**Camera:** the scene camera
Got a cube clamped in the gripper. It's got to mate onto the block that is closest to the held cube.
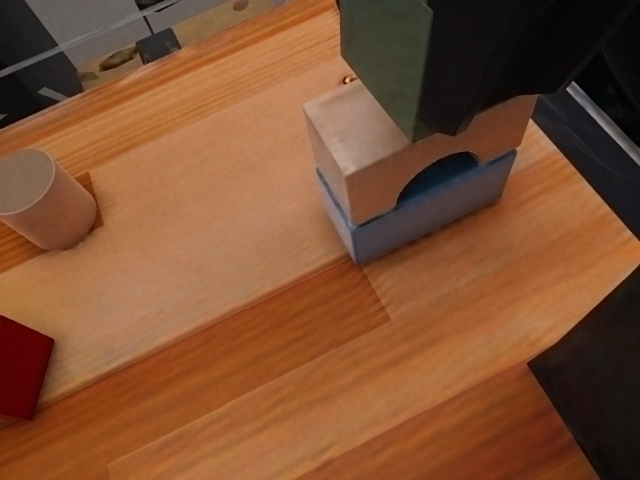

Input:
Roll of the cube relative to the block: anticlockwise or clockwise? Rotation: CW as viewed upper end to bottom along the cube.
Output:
Anticlockwise

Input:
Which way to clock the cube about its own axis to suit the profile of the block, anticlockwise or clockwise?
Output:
Clockwise

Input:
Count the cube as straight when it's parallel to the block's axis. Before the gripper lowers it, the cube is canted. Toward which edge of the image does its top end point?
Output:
Right

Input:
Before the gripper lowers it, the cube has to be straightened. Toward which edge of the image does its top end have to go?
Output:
Left

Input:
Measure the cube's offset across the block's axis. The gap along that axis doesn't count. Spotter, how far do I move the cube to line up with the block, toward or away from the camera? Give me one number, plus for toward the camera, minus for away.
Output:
-16.4 mm

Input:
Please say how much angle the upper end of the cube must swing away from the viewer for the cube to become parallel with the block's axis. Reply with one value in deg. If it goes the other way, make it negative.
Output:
-3

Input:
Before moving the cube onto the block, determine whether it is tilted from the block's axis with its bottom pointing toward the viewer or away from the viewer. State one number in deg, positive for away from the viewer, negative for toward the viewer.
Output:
-3

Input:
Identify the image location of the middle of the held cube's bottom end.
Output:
x=436, y=71

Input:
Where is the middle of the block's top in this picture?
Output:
x=372, y=114

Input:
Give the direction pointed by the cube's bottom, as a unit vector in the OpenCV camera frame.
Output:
[0.05, 0.49, 0.87]

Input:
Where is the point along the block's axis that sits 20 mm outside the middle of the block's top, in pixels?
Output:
x=368, y=60

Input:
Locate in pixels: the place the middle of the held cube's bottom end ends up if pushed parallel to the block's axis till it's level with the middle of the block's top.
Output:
x=428, y=161

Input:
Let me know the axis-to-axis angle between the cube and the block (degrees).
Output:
6°
